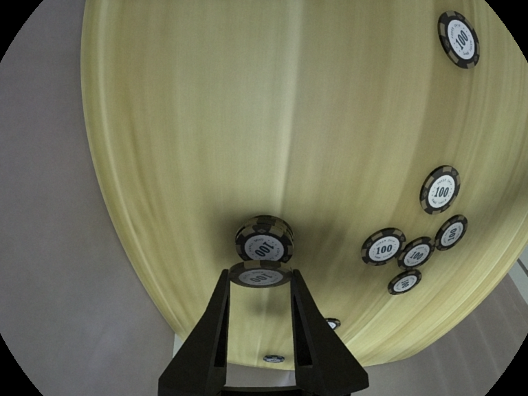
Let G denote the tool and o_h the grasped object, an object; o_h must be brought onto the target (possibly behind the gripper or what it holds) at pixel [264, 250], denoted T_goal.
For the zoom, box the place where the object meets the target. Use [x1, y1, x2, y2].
[180, 190, 320, 330]
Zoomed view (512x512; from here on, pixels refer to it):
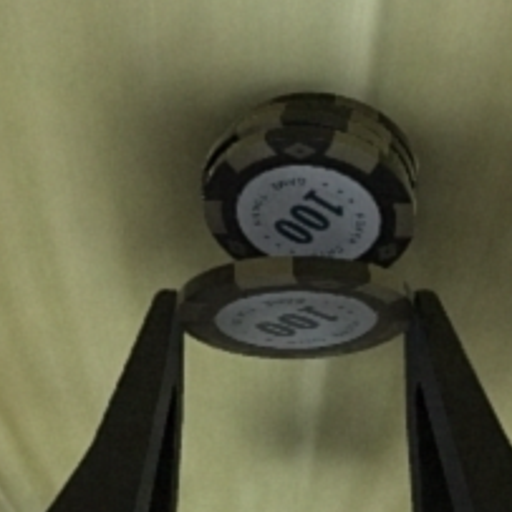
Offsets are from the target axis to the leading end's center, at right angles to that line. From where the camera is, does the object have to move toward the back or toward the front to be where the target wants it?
front
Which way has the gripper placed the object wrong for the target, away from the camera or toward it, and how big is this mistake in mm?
Away from the camera, 1.7 mm.
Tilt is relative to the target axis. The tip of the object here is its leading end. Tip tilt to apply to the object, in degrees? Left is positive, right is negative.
-9°
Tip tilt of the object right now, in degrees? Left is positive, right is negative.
+9°
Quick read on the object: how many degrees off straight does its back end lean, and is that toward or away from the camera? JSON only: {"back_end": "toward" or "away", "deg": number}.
{"back_end": "away", "deg": 15}
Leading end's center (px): (295, 305)
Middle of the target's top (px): (307, 220)
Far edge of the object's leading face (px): (284, 344)
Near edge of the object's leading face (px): (309, 254)
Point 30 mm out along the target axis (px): (286, 349)
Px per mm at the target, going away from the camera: 3.7
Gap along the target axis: 19.4 mm
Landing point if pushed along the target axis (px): (308, 226)
